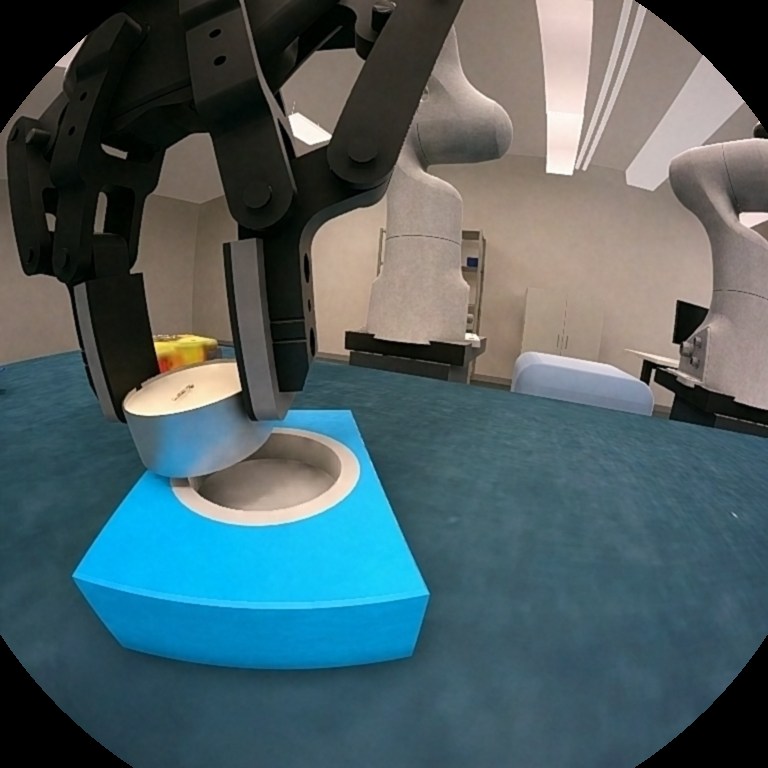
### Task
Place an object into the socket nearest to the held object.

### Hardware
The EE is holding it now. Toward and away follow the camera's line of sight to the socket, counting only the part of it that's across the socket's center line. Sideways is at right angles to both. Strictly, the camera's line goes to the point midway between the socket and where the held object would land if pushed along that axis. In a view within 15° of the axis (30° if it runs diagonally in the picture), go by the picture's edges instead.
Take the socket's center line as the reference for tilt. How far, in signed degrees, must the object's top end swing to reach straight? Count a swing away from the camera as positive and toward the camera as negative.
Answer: +4.0°

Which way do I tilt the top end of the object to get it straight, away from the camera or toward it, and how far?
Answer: Away from the camera, 4.0 degrees

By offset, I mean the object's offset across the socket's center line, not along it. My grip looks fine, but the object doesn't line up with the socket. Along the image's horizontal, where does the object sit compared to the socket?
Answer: To the left of it.

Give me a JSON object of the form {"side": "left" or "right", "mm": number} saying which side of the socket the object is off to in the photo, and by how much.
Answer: {"side": "left", "mm": 14.5}

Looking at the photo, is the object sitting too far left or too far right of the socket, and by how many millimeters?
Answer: Too far left, 14.5 mm

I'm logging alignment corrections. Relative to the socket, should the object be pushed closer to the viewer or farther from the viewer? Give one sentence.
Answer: It should be pushed closer to the viewer.

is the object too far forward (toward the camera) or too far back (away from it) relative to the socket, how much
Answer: too far back, 8.7 mm

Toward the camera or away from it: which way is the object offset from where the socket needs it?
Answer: Away

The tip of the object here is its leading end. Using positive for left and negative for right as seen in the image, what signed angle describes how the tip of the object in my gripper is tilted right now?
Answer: -8.6°

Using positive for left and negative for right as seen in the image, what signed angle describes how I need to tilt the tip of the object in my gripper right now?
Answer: 8.6°
